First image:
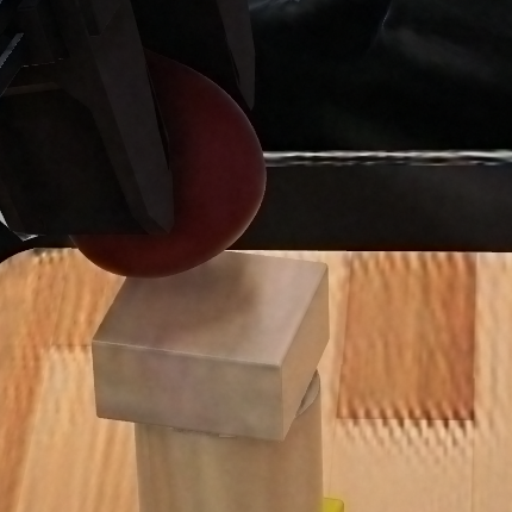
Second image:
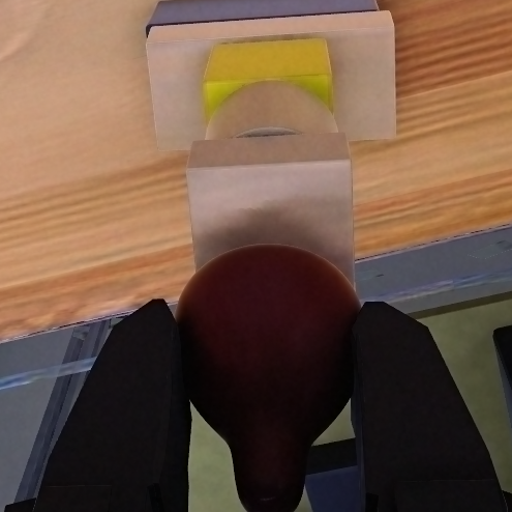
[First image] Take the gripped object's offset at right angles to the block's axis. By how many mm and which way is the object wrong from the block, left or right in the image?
2.9 mm left
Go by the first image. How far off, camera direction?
1.9 mm too far from the camera.
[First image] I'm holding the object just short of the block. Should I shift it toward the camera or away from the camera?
I should shift it toward the camera.
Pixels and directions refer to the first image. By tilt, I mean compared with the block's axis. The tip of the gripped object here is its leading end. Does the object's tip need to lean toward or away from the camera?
It needs to lean away from the camera.
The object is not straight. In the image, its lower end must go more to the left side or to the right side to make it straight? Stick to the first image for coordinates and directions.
left
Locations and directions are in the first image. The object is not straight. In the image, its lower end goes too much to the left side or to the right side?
right
